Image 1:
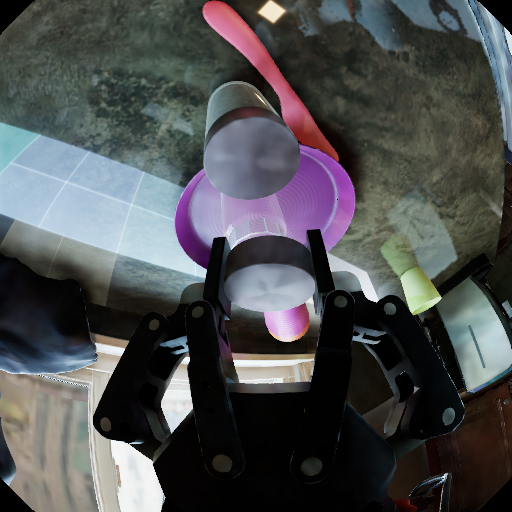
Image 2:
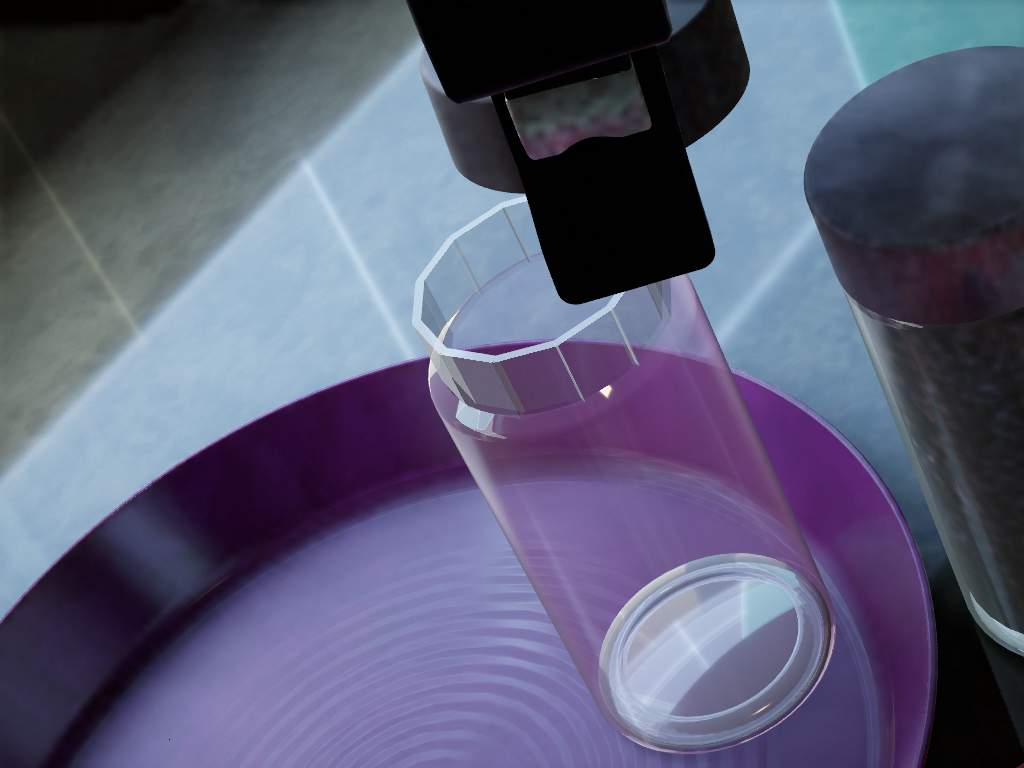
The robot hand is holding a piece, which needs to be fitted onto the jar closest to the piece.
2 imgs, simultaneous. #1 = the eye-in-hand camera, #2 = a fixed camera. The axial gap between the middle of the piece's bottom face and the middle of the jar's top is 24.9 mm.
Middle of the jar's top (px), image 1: (259, 251)
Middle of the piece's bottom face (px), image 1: (269, 265)
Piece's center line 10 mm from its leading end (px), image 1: (269, 282)
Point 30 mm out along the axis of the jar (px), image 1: (267, 293)
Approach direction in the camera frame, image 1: [-0.15, -0.79, 0.60]
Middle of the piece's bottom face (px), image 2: (599, 109)
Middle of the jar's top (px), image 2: (528, 271)
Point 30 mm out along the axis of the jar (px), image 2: (452, 115)
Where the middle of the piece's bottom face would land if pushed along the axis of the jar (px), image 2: (658, 240)
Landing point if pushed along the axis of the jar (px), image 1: (261, 229)
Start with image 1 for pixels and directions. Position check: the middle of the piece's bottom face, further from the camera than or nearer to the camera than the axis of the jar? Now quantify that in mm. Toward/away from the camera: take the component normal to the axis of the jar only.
19.5 mm nearer
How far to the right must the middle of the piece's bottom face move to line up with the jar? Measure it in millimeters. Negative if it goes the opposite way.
-3.9
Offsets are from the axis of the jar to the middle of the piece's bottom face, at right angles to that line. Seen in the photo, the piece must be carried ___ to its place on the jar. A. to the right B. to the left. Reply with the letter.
B
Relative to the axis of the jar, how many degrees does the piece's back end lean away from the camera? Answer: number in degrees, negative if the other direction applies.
-4
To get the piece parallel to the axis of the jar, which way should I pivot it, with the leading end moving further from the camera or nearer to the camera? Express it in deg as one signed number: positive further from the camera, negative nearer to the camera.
-4
